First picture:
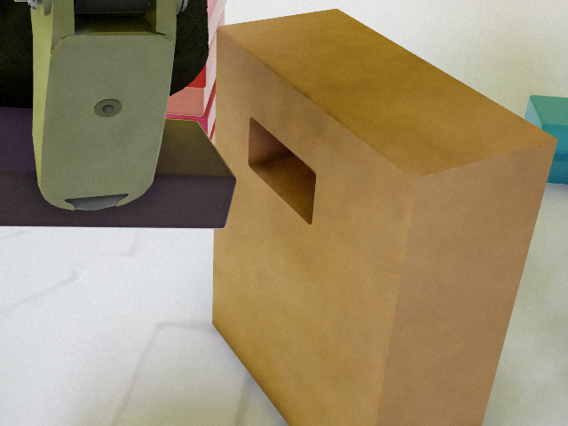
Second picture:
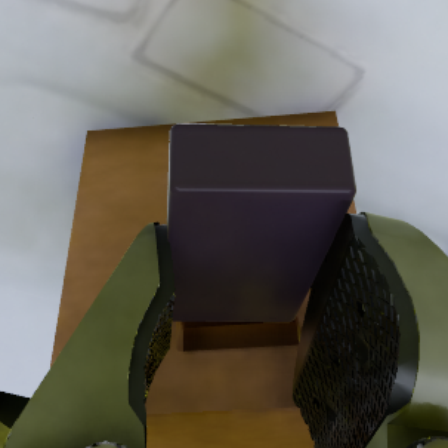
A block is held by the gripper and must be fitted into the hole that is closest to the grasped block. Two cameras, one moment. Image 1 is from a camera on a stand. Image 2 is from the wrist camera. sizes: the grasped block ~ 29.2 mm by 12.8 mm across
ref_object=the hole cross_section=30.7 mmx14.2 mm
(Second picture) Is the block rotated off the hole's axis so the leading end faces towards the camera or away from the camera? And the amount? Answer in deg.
away, 12°
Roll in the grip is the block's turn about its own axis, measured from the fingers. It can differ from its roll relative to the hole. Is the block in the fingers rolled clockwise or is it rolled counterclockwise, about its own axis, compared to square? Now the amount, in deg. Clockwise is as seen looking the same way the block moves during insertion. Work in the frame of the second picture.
counterclockwise, 2°
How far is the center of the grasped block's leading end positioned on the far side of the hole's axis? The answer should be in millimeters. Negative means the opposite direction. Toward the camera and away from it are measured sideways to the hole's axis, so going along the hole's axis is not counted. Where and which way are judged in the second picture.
-3.8
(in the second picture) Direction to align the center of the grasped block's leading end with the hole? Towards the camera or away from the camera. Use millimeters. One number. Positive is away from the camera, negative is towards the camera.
3.8
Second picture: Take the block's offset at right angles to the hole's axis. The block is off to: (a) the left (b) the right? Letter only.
a
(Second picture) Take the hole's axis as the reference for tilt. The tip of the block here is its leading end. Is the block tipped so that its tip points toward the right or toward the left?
Its tip points toward the left.
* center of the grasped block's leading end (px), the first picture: (212, 172)
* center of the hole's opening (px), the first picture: (279, 169)
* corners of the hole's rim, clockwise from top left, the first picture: (249, 115), (316, 173), (311, 227), (247, 165)
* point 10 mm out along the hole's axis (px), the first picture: (242, 178)
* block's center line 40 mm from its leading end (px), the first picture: (27, 164)
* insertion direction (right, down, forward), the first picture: [0.86, -0.23, 0.45]
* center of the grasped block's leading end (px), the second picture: (228, 296)
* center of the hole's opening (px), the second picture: (237, 322)
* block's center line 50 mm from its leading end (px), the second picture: (255, 186)
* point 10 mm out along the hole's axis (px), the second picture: (234, 300)
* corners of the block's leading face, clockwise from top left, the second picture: (165, 269), (290, 270), (294, 323), (164, 323)
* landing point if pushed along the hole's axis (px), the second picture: (234, 336)
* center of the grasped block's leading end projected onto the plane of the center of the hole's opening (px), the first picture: (282, 156)
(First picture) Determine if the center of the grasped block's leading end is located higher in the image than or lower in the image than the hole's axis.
higher
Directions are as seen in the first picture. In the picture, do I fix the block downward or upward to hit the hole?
Fix it downward in the picture.
